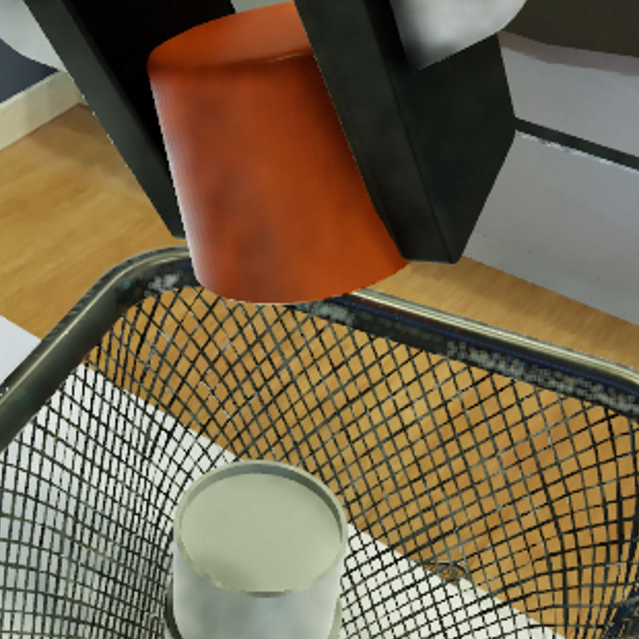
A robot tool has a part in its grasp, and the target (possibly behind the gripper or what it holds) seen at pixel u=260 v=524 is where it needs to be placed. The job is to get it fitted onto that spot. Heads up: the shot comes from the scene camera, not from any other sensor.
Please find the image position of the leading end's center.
(309, 249)

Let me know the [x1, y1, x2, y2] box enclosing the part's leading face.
[195, 201, 428, 306]

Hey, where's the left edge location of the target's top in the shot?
(173, 514)

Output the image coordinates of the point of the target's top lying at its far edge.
(267, 459)

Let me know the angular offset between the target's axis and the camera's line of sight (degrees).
39.1°

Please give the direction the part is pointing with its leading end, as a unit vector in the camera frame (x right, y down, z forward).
[0.20, 0.83, 0.51]

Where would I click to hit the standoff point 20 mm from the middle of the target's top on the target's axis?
(270, 420)

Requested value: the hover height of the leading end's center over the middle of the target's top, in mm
39 mm

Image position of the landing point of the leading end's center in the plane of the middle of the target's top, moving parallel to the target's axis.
(285, 470)

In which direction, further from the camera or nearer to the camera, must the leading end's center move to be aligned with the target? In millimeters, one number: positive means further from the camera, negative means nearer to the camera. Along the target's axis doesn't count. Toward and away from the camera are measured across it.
-10

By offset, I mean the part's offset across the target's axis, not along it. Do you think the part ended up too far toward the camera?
No

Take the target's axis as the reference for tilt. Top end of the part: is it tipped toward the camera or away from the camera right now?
away

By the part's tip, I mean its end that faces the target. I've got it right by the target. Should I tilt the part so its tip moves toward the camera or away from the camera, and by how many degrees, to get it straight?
Tip away from the camera, 9.6°

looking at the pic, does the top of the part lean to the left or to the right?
left
